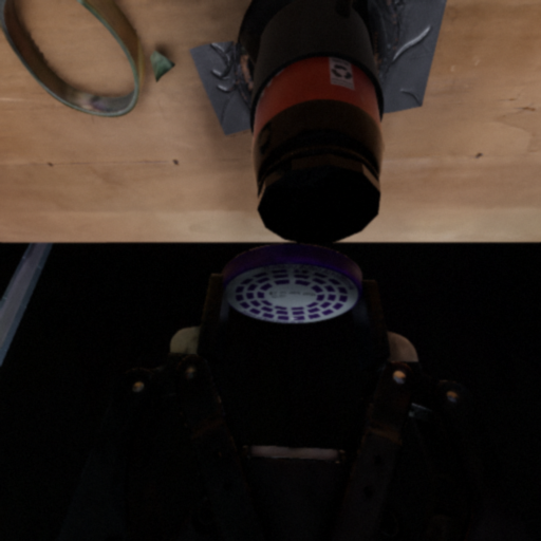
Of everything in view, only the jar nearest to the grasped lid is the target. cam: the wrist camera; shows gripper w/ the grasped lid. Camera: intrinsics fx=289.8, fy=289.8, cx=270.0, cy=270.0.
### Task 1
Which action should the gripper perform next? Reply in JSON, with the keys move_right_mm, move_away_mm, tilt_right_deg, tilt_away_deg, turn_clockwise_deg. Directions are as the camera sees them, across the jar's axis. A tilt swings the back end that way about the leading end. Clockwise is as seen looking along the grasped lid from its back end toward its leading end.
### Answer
{"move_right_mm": 13.8, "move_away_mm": -11.8, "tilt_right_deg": -1, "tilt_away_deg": 3, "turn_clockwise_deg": 0}
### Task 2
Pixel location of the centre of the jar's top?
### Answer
[317, 212]
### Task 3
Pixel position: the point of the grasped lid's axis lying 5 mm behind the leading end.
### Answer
[290, 292]
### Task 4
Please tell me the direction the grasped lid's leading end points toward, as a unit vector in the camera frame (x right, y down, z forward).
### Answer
[0.04, -0.86, 0.51]
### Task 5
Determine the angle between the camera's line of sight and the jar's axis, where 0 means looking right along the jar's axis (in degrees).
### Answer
51°
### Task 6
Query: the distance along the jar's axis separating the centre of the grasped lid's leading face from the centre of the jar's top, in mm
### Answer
33.8 mm
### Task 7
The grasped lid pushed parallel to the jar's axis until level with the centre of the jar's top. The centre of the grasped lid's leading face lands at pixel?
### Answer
[291, 226]
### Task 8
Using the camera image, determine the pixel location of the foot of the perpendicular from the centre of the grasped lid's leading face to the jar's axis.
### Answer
[320, 271]
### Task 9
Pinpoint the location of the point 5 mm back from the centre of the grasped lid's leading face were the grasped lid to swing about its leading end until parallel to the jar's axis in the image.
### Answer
[290, 292]
